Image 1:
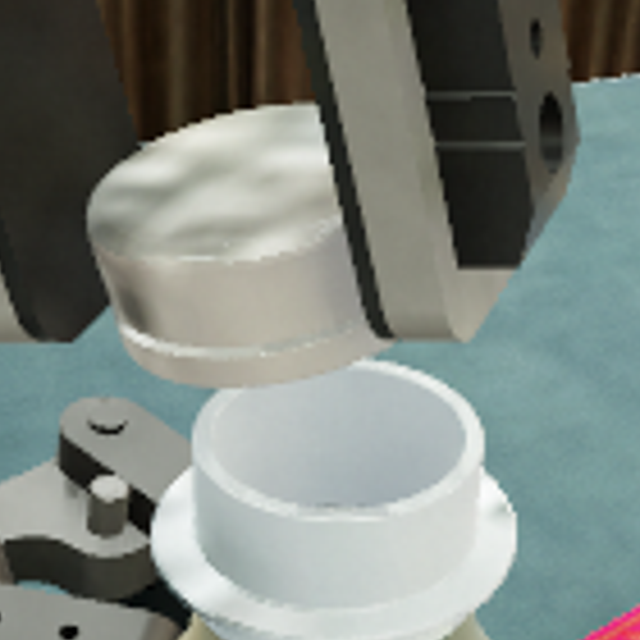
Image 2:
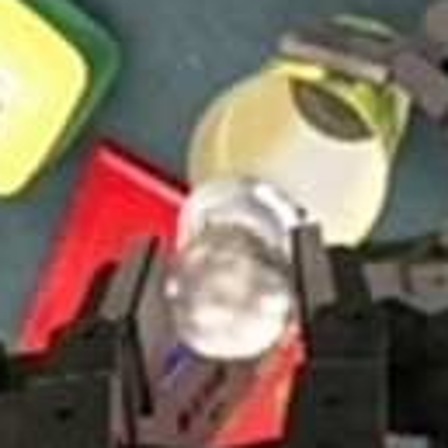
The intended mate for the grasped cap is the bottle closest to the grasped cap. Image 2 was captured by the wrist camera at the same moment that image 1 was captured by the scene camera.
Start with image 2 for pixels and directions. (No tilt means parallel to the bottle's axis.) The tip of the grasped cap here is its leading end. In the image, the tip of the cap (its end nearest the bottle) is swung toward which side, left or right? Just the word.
left

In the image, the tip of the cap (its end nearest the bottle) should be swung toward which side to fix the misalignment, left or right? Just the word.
right

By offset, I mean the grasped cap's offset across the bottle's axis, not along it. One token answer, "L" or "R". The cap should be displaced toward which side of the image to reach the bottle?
L

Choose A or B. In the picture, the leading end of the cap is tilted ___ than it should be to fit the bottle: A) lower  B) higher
A

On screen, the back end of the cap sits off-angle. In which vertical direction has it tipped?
Up

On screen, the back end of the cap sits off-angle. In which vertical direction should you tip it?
Down
